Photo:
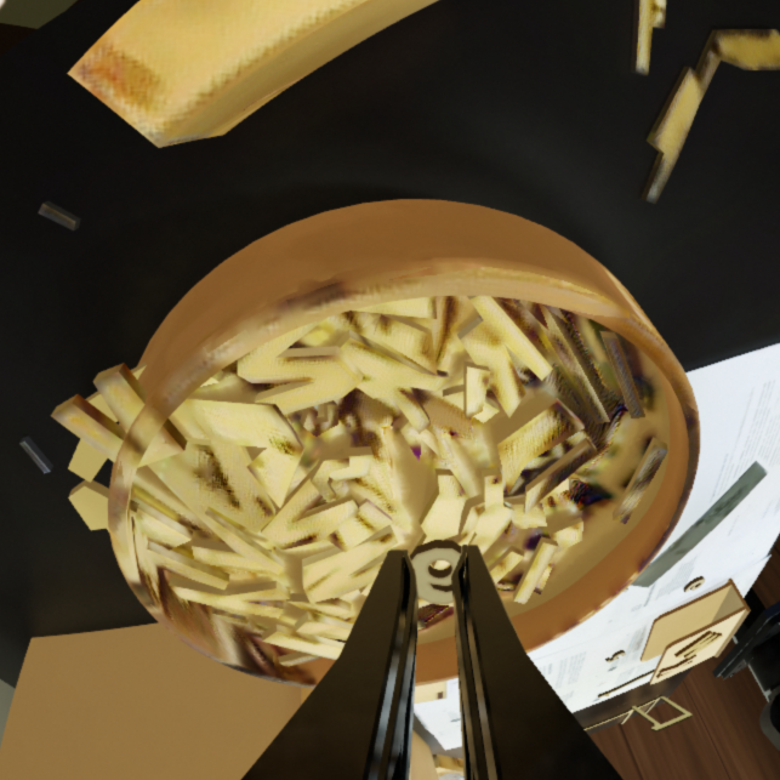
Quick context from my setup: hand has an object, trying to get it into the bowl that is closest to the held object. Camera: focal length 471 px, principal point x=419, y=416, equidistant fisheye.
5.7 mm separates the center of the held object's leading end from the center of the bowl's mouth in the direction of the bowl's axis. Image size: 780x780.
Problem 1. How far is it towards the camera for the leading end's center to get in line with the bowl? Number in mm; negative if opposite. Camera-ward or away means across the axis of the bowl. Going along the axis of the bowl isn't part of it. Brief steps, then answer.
Leading end at x=438, y=569, bowl at x=430, y=578
Gap along the axis ≈ 5.7 mm
Pushed straight in, it lands at x=432, y=549
Its miss has a component of 27.2 px closer to the camera
Scale that way ≈ 2.32 px/mm
Offset = 27.2 / 2.32 = 11.7 mm
Answer: -11.7
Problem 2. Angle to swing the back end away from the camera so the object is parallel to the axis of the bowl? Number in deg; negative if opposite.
17
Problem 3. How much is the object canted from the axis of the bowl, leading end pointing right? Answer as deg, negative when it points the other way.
10
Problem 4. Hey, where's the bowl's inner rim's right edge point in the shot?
x=681, y=497
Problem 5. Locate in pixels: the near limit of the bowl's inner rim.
x=359, y=307
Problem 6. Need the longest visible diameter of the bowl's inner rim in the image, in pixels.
571 px
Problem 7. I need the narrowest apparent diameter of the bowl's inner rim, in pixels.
376 px
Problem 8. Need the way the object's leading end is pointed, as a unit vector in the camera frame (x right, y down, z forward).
[0.04, -0.38, 0.93]
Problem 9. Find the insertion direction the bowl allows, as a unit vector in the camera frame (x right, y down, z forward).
[-0.19, -0.59, 0.79]
